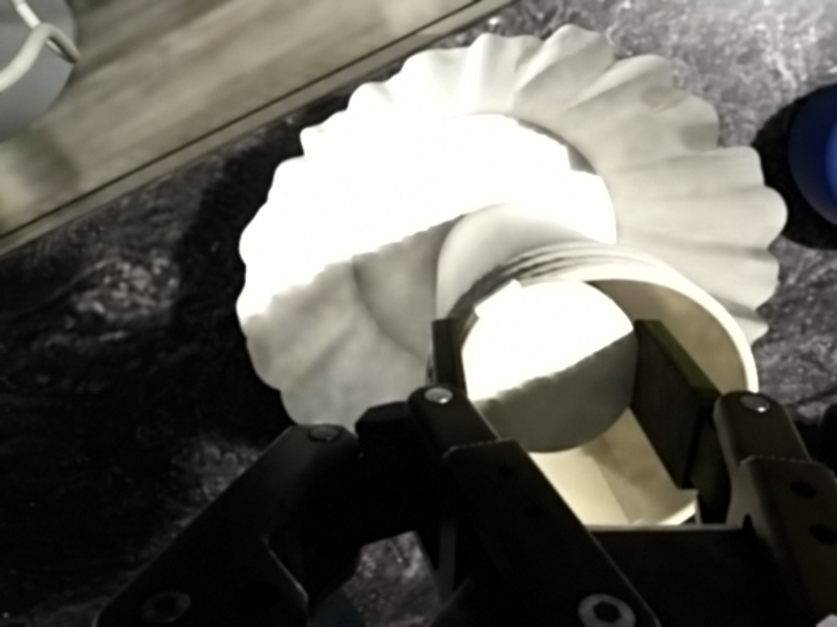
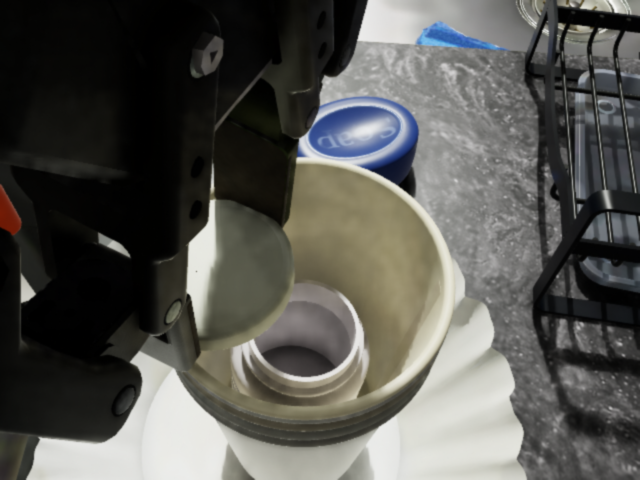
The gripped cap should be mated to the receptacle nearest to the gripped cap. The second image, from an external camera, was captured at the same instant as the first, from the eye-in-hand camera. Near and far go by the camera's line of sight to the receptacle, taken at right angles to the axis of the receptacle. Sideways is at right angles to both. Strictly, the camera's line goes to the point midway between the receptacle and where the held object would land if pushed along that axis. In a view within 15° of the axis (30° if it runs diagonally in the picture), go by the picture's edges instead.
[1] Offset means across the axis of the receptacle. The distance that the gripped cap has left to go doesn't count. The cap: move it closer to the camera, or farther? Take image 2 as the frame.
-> Farther

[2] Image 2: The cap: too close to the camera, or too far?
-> Too close

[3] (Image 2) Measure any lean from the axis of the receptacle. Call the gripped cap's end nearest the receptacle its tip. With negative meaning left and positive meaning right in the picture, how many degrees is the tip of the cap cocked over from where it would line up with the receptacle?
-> 3°

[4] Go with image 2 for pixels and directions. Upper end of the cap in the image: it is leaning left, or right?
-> left

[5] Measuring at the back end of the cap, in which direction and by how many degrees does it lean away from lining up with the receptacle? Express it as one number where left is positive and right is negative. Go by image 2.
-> +3°

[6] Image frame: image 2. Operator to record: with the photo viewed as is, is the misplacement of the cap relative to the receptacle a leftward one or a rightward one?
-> Leftward

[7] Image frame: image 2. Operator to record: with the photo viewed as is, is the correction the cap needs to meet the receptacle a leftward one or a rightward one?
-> Rightward
